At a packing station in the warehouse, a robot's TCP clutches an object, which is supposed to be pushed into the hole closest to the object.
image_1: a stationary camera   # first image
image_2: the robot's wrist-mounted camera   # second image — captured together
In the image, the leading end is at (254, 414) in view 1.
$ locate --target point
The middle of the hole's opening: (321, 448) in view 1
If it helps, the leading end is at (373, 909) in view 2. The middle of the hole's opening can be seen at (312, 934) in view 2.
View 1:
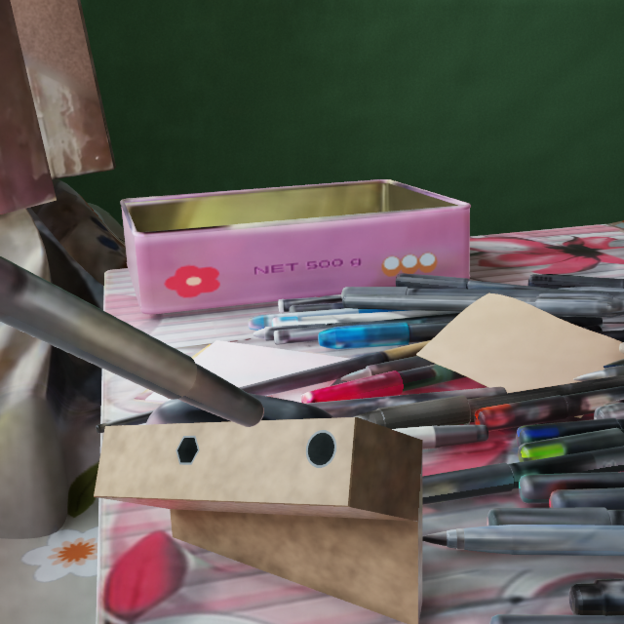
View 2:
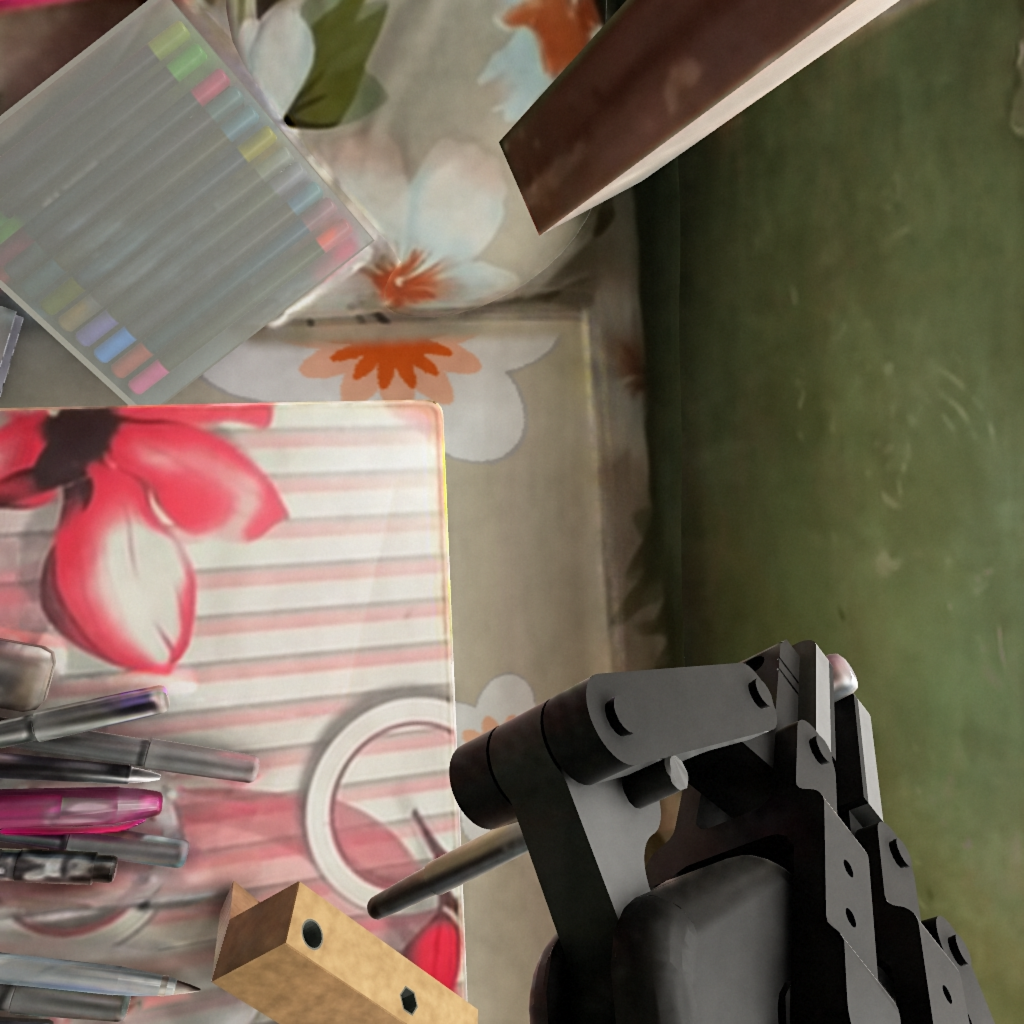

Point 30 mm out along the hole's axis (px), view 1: (239, 425)
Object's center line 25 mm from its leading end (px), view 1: (181, 378)
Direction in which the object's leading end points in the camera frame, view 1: [0.53, 0.38, 0.76]
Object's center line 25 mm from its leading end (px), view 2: (433, 879)
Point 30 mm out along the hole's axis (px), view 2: (385, 895)
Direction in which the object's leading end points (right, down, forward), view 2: [-0.75, 0.53, 0.40]
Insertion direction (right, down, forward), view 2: [-0.80, 0.53, 0.30]
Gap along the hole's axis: 26 mm
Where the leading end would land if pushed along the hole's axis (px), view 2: (309, 943)
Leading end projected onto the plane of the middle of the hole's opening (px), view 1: (324, 435)

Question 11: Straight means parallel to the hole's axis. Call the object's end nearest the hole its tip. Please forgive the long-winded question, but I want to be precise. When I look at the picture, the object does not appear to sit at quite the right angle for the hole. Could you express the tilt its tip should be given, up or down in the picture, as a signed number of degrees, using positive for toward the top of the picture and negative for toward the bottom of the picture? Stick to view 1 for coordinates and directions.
+6°

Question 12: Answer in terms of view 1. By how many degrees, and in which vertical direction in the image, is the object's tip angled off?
6° down

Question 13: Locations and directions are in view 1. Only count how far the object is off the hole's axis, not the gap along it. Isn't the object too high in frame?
Yes

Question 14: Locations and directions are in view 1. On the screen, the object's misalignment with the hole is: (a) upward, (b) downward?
(a) upward

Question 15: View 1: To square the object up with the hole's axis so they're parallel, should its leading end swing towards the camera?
Yes

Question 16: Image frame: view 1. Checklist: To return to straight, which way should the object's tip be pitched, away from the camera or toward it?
The tip should be pitched 3° toward the camera.
